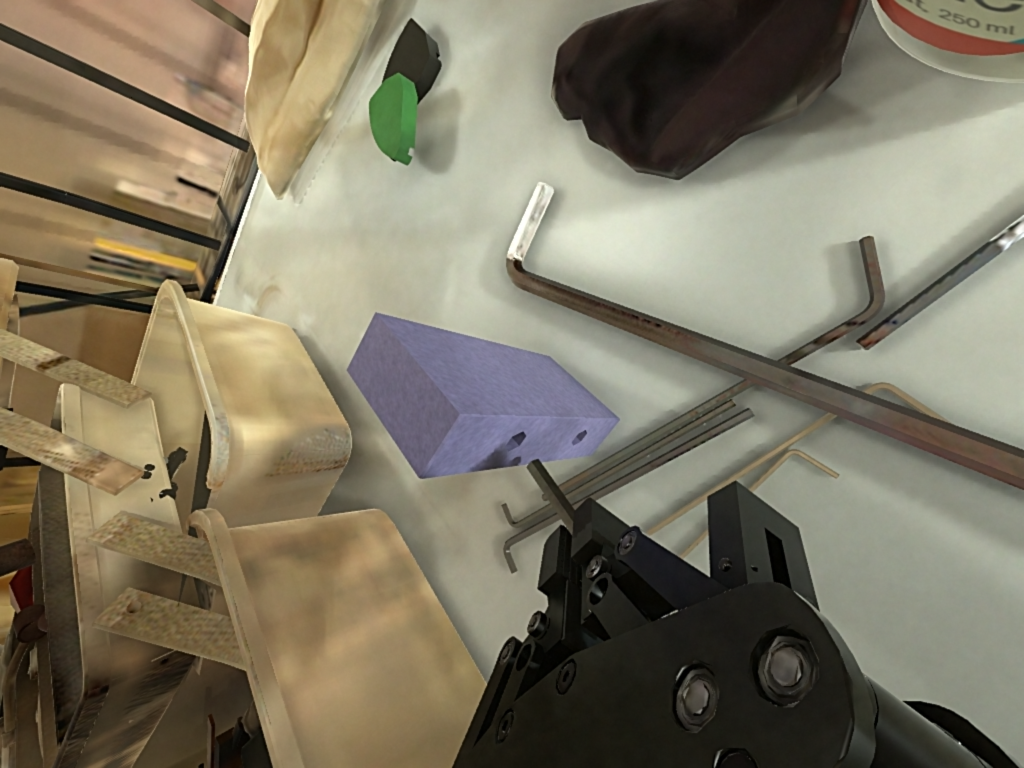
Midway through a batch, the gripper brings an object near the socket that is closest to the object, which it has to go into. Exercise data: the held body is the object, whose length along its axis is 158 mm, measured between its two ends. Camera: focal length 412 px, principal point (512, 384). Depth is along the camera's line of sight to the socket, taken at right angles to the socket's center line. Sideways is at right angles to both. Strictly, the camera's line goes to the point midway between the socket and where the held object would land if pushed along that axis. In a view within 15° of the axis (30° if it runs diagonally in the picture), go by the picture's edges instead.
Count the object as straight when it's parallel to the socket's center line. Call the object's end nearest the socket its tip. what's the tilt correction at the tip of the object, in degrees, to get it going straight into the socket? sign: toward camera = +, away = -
+4°
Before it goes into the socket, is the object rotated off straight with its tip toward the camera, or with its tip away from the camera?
It's rotated with its tip away from the camera.
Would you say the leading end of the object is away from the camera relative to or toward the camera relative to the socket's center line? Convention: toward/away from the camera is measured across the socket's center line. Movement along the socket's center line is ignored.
away
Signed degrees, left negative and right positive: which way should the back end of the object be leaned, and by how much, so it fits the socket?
+6°
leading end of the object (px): (532, 463)
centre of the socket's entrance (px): (515, 441)
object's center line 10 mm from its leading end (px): (551, 490)
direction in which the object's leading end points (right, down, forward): [-0.50, -0.65, 0.57]
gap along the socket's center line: 6.4 mm
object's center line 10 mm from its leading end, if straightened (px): (554, 488)
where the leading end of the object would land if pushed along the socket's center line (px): (519, 448)
